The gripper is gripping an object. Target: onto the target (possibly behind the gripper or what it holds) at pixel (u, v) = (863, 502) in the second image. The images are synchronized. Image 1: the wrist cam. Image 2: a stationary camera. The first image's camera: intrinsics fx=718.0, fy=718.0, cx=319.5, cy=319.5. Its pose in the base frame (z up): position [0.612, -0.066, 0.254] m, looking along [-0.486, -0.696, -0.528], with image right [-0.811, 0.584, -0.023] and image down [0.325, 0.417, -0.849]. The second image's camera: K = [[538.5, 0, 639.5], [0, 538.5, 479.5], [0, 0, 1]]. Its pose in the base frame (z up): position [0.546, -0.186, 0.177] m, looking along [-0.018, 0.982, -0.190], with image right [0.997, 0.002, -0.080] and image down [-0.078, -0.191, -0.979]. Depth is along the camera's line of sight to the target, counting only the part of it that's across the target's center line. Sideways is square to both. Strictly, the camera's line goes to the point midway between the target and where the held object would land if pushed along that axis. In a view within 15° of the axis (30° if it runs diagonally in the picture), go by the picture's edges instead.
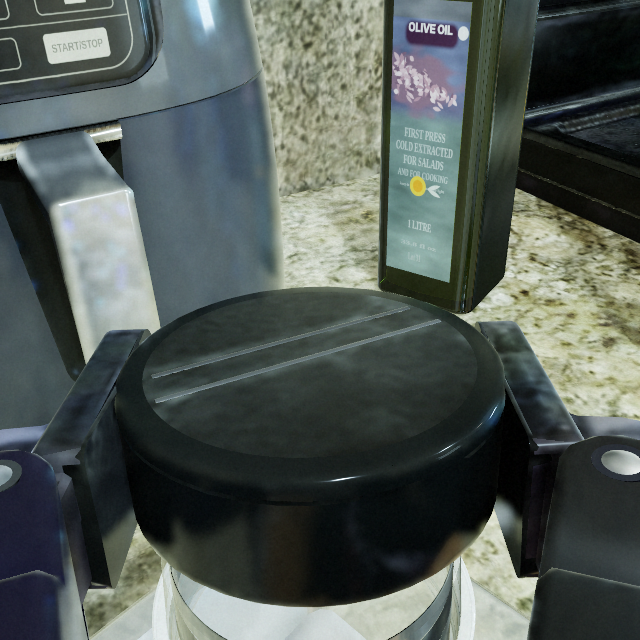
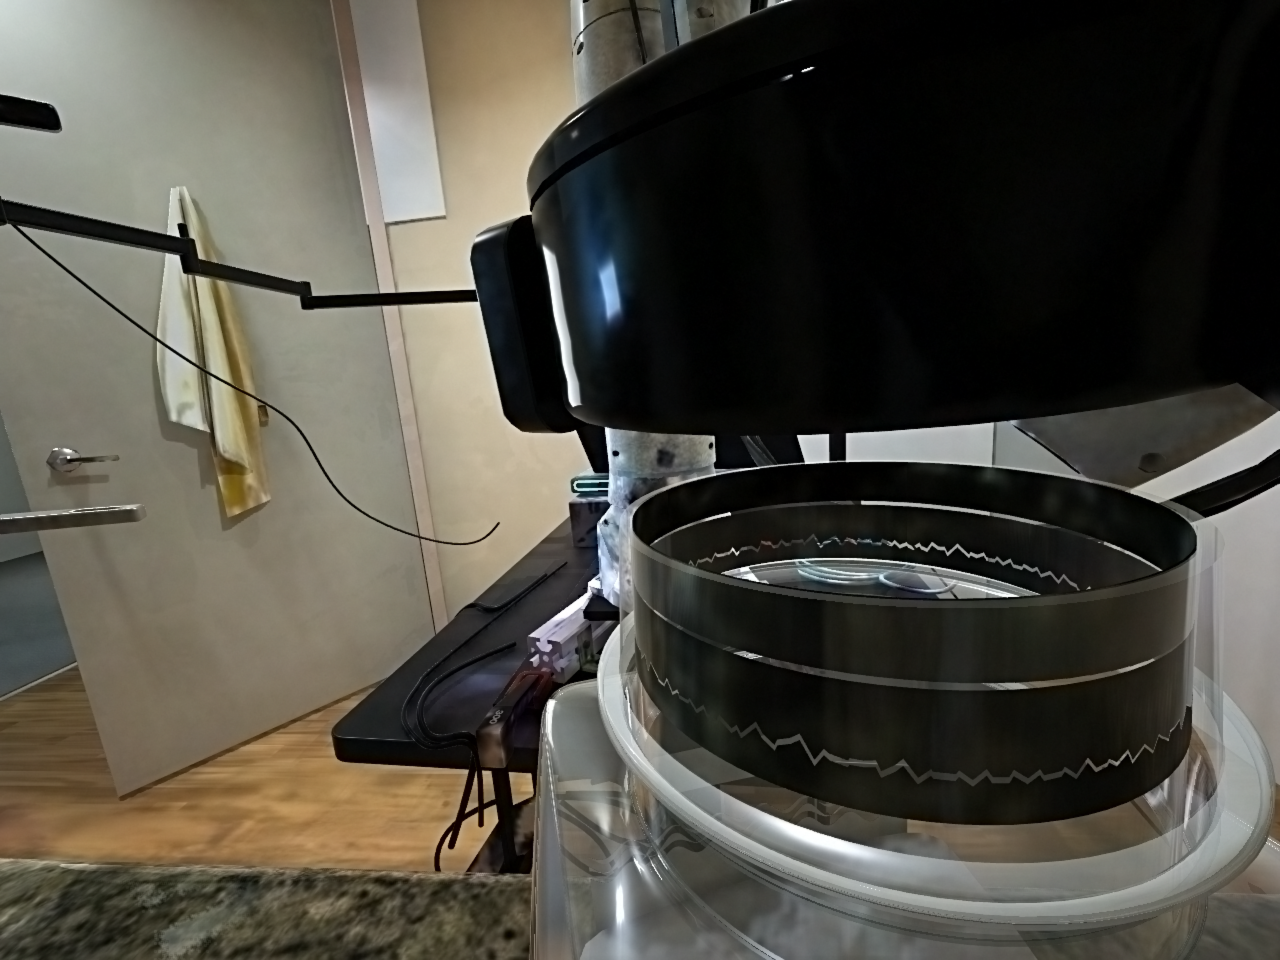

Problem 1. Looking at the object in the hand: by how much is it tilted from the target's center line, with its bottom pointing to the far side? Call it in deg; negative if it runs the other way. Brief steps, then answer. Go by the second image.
Bottom at (852, 367)
10 mm back along its center line: (849, 255)
If it were straight, that would be at (851, 256)
The difference has a component of 2.0 px to the near side
At about 1.9 px/mm, that's 2.0 / 1.9 = 1.1 mm
Its upper end leans asin(1.1 / 10) = 6° that way, so its bottom points to the far side
Answer: +6
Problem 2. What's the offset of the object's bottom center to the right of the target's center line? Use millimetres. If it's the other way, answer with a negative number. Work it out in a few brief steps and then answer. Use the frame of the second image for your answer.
Bottom at (852, 367), target at (863, 502)
Gap along the axis ≈ 13.1 mm
Pushed straight on, it lands at (852, 502)
Its miss has a component of 10.9 px left
Scale that way ≈ 10.9 px/mm
Offset = 10.9 / 10.9 = 1.0 mm
Answer: -1.0
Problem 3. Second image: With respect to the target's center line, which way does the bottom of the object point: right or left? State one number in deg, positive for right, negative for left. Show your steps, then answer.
Bottom at (852, 367)
10 mm back along its center line: (849, 255)
If it were straight, that would be at (851, 256)
The difference has a component of 1.9 px left
At about 11.99 px/mm, that's 1.9 / 11.99 = 0.2 mm
Its upper end leans asin(0.2 / 10) = 1° that way, so its bottom points right
Answer: +1
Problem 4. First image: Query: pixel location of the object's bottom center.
(314, 468)
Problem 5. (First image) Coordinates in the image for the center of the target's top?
(310, 528)
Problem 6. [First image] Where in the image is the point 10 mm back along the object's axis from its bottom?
(312, 414)
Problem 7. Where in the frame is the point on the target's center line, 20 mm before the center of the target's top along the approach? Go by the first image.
(306, 435)
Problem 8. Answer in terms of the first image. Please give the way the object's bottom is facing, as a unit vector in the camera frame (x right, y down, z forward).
[0.03, 0.90, 0.44]
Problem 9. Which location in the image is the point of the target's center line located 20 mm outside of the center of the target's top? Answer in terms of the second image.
(863, 290)
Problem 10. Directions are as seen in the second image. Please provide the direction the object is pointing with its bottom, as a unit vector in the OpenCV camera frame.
[0.13, 0.95, 0.28]
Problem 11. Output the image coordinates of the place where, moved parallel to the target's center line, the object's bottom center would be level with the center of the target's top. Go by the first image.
(316, 528)
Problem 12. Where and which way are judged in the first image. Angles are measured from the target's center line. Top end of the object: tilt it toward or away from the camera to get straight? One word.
toward
